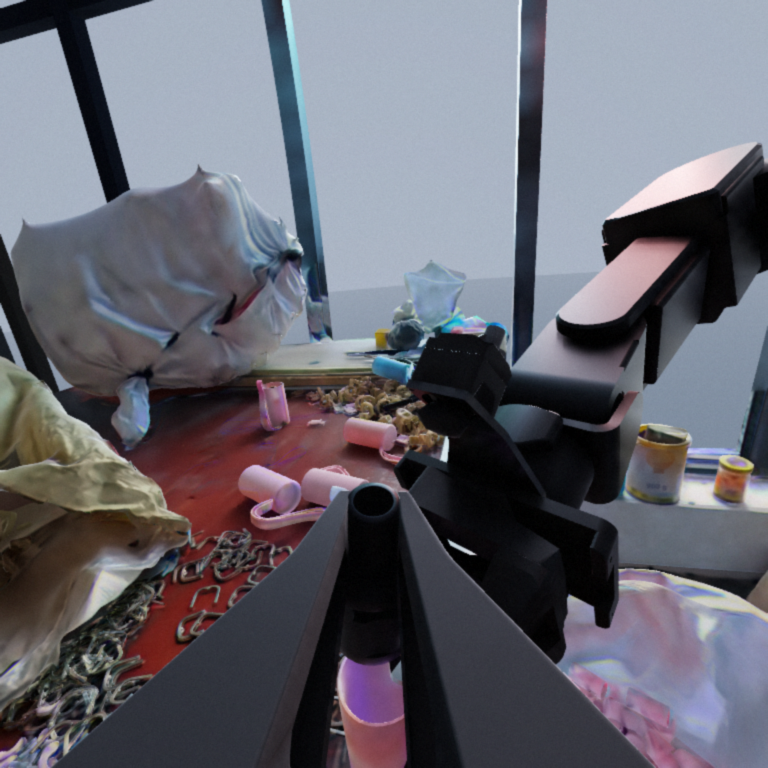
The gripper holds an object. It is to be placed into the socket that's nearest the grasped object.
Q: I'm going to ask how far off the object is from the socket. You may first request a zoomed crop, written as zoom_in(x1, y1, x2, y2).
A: zoom_in(250, 328, 690, 768)
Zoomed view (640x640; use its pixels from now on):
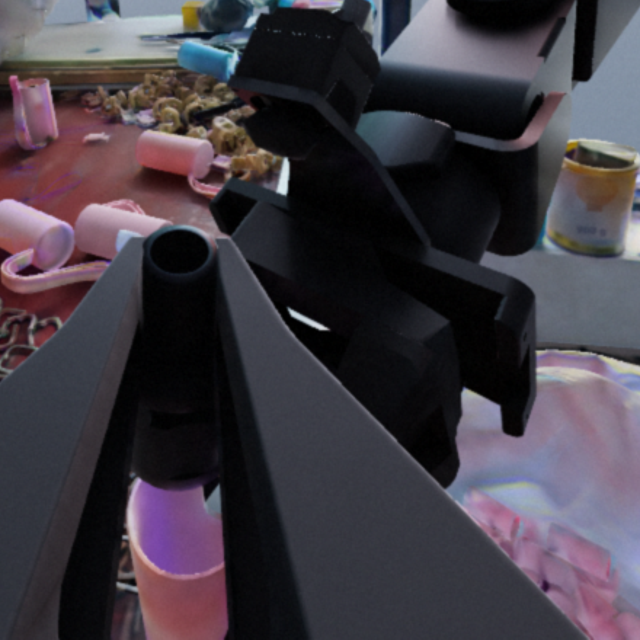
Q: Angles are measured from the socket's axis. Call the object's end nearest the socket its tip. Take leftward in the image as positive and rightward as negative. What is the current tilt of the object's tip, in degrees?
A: 4°
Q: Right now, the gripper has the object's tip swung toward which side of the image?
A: Left
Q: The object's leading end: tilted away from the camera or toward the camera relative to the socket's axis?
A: away
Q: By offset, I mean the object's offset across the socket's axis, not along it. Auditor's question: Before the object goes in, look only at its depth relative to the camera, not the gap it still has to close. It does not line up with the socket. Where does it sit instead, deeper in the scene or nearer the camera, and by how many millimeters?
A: Nearer the camera, 2 mm
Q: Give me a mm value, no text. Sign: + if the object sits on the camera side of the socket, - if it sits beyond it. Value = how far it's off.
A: 2
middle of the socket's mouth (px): [189, 507]
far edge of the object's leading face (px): [172, 367]
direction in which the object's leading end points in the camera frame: [-0.02, 0.88, 0.48]
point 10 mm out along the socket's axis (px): [186, 477]
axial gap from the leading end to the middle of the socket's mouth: 29 mm
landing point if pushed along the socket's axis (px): [189, 514]
